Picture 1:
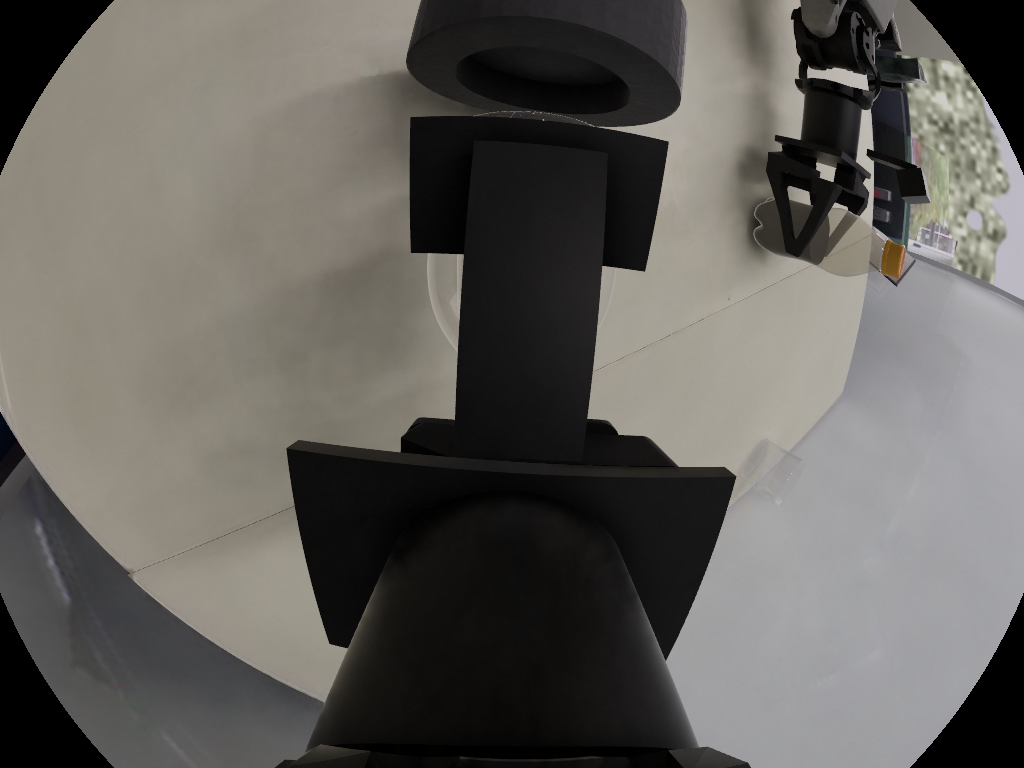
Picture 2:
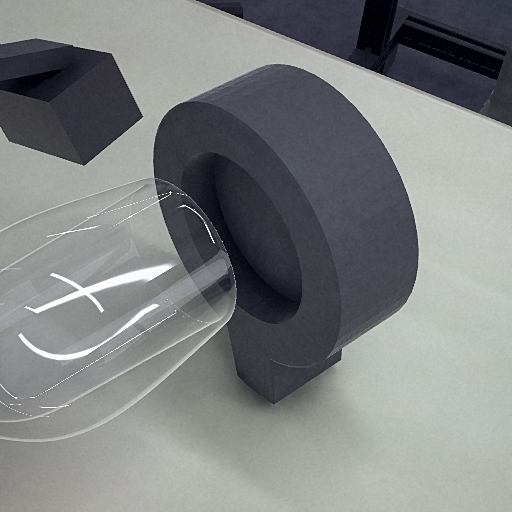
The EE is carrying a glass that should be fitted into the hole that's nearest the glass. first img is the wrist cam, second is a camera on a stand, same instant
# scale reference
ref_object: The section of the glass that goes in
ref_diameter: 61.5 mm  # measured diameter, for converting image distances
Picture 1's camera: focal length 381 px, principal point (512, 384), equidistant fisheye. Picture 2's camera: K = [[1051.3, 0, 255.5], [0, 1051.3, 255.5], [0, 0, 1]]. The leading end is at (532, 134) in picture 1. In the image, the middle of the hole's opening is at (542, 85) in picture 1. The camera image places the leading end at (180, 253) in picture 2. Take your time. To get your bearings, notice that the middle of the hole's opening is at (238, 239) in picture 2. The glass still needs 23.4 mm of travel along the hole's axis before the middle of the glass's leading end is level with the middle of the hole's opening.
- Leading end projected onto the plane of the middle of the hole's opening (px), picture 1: (541, 79)
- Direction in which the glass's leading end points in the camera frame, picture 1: [0.07, -0.93, -0.37]

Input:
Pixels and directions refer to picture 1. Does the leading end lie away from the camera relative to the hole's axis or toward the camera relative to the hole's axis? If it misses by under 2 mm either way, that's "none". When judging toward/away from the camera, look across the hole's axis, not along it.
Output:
Toward

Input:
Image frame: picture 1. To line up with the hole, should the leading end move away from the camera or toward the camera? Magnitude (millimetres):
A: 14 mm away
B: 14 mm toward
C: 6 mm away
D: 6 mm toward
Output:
C
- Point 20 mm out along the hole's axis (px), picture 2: (193, 264)

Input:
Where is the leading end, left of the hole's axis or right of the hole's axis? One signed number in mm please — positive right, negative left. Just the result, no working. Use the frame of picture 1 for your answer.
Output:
-1

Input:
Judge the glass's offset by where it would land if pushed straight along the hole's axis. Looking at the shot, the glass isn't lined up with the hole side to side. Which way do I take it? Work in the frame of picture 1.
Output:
Right
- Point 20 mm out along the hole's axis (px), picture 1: (534, 130)
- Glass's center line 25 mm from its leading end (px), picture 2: (123, 286)

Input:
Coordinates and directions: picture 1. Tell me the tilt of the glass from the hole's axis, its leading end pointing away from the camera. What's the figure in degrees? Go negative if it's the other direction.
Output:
1

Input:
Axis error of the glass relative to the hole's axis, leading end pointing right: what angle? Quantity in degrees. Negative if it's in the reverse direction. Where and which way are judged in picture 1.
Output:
-5

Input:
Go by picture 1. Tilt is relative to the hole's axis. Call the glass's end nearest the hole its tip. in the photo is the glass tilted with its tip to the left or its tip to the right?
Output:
left
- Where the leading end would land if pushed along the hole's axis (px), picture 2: (233, 224)
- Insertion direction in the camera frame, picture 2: [0.76, -0.44, 0.48]

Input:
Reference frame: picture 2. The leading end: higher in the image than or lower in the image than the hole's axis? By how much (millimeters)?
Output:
6 mm higher

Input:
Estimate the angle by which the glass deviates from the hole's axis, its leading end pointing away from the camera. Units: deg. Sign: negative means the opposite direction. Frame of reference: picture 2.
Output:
5
